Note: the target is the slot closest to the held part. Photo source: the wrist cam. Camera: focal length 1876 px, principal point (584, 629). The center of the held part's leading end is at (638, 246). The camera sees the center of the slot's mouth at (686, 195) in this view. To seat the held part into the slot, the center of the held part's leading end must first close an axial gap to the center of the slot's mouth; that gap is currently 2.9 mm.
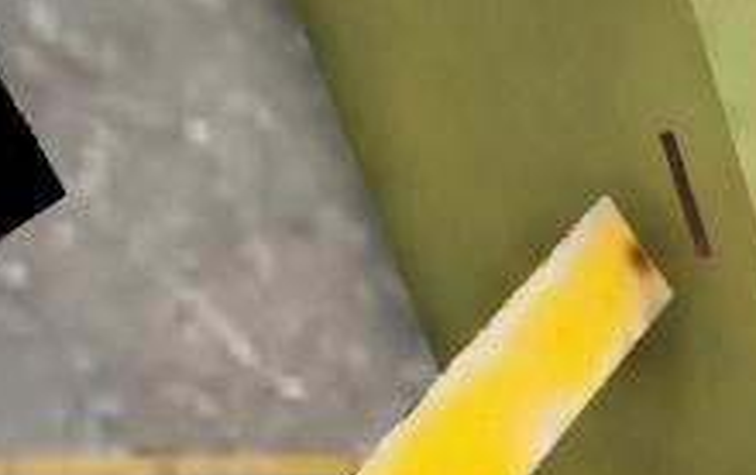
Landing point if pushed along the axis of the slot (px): (656, 233)

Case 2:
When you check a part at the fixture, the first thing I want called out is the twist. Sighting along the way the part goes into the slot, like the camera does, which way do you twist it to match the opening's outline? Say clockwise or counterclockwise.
clockwise

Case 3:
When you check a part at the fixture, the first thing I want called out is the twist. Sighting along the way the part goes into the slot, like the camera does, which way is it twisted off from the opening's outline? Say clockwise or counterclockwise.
counterclockwise

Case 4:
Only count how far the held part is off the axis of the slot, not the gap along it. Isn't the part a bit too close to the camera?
No

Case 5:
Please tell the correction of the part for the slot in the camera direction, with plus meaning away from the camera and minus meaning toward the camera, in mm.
-6 mm
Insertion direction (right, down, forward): [0.61, -0.54, 0.58]
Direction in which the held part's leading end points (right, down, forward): [0.43, -0.63, 0.64]

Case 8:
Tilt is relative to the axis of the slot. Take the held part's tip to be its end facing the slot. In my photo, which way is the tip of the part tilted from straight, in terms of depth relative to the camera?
Away from the camera

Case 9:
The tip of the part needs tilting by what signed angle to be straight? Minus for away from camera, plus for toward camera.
+8°

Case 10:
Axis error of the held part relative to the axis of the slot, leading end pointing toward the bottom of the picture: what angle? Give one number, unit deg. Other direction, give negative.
-9

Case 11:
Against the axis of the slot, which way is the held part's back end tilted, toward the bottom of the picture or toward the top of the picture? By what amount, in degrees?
9 deg down
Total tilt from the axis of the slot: 12 deg
